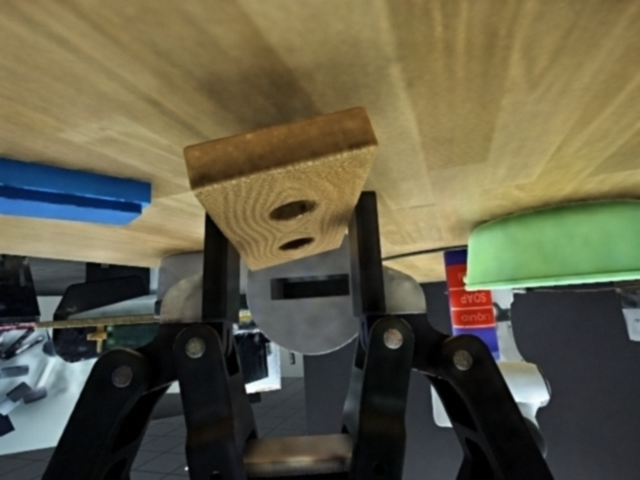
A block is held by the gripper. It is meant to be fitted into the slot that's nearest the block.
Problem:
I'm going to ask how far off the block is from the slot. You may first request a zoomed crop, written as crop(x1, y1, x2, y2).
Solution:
crop(120, 100, 430, 410)
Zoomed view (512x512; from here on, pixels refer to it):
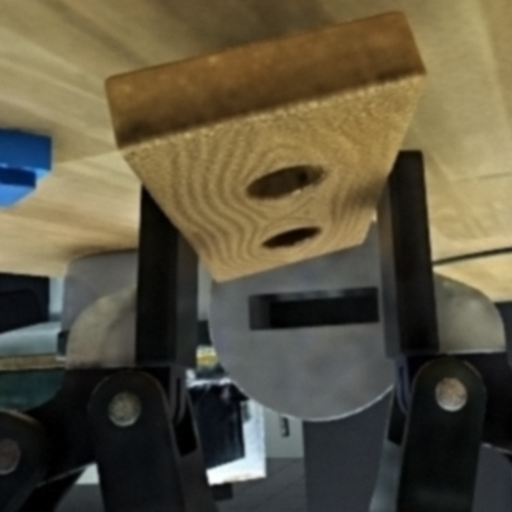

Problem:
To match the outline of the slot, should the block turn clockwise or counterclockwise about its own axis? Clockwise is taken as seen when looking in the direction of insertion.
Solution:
clockwise

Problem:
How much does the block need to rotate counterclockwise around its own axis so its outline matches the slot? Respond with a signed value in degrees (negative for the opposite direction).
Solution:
-13

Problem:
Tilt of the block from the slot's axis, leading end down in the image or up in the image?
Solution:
down

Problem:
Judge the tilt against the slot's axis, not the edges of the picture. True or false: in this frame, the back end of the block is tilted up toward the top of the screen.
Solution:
True

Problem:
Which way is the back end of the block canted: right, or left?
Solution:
It's canted right.

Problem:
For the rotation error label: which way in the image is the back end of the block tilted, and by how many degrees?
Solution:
Right, 6°

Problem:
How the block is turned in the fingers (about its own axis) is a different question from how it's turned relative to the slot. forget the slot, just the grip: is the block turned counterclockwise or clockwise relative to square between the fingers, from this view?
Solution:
counterclockwise

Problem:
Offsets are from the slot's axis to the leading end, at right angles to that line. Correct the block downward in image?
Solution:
Yes

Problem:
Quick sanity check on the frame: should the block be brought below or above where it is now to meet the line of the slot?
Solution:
Below
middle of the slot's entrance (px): (314, 308)
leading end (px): (286, 245)
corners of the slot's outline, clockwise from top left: (248, 295), (378, 286), (381, 322), (249, 330)
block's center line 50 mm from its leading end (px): (279, 181)
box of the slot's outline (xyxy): [248, 286, 381, 330]
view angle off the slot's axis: 6 degrees
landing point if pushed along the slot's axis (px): (299, 259)
